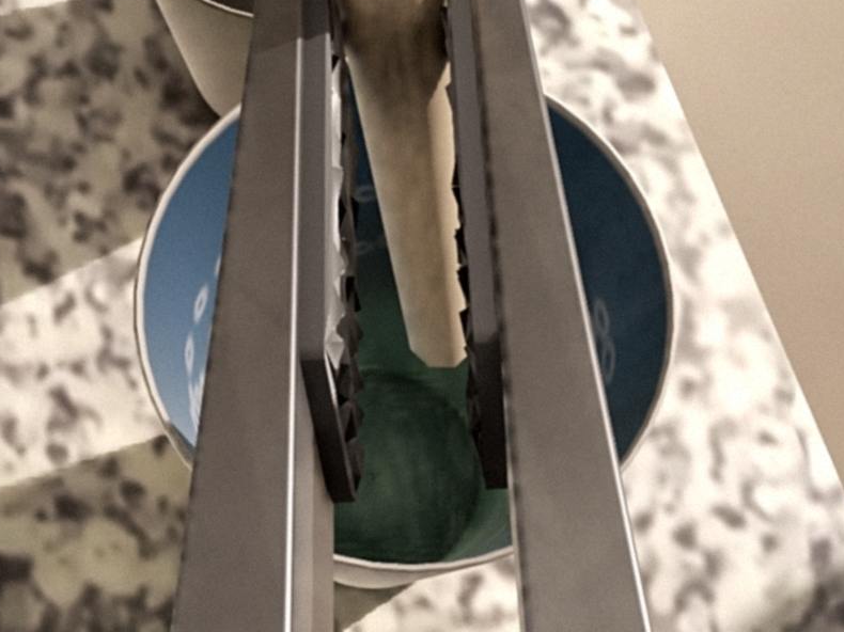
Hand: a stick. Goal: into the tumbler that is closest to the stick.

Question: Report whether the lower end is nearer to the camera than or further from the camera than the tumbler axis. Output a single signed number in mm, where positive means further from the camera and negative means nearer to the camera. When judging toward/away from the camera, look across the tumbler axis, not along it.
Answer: -6
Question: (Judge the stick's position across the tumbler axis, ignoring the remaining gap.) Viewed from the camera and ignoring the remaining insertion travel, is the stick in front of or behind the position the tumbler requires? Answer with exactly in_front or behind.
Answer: in_front
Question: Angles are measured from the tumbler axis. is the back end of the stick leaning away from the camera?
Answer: no
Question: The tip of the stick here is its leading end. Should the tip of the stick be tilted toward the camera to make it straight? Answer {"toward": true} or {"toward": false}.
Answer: {"toward": true}
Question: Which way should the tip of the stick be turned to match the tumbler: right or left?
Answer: Left
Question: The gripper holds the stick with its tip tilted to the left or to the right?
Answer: The tip is tilted to the right.
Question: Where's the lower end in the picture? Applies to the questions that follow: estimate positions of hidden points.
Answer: (442, 336)
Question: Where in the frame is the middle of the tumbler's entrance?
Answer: (408, 293)
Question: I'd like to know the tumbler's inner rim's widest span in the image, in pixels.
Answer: 529
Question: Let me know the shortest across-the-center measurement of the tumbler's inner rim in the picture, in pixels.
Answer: 501
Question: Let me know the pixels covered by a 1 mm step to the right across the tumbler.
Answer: 6.1
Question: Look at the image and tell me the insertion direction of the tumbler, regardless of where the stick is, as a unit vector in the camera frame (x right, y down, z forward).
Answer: [-0.07, 0.42, 0.91]
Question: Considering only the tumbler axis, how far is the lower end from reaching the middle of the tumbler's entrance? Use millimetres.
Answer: 2 mm
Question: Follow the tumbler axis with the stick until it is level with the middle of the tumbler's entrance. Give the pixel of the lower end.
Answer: (441, 339)
